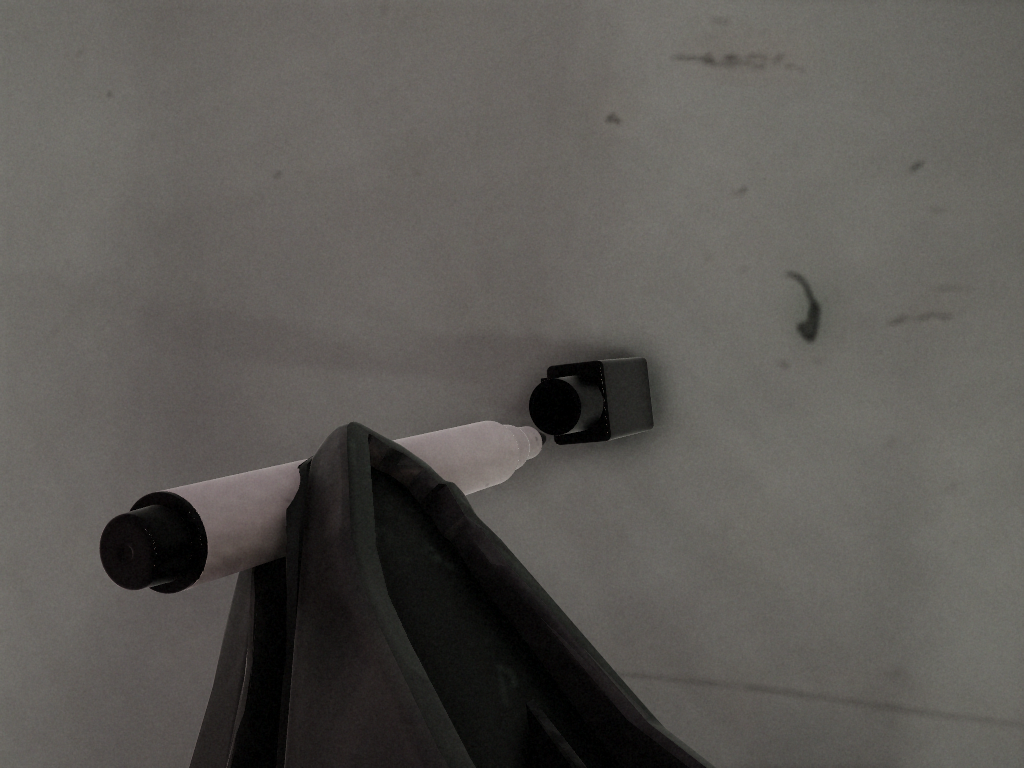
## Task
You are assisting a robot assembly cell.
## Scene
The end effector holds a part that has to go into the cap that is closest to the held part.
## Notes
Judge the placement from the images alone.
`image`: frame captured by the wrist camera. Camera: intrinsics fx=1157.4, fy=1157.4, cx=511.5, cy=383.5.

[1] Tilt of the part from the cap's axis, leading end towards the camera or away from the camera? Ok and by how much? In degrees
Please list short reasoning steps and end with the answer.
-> Leading end at [541, 438]
50 mm back along its center line: [369, 485]
If it were straight, that would be at [367, 476]
The difference has a component of 0.1 px towards the camera
At about 7.27 px/mm, that's 0.1 / 7.27 = 0.0 mm
Its back end leans asin(0.0 / 50) = 0° that way
Answer: 0°

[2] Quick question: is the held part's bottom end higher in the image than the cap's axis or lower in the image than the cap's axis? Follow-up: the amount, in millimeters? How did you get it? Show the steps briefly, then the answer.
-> Leading end at [541, 438], cap at [554, 407]
Gap along the axis ≈ 7.6 mm
Pushed straight in, it lands at [560, 434]
Its miss has a component of 27.8 px down in the image
Scale that way ≈ 6.2 px/mm
Offset = 27.8 / 6.2 = 4.5 mm
Answer: Lower, 4.5 mm

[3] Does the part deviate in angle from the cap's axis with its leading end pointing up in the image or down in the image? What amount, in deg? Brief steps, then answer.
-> Leading end at [541, 438]
50 mm back along its center line: [369, 485]
If it were straight, that would be at [367, 476]
The difference has a component of 9.1 px down in the image
At about 8.62 px/mm, that's 9.1 / 8.62 = 1.1 mm
Its back end leans asin(1.1 / 50) = 1° that way, so its leading end points up in the image
Answer: Up, 1°
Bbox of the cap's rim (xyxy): [533, 384, 575, 429]
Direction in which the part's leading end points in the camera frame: [0.42, -0.07, 0.90]
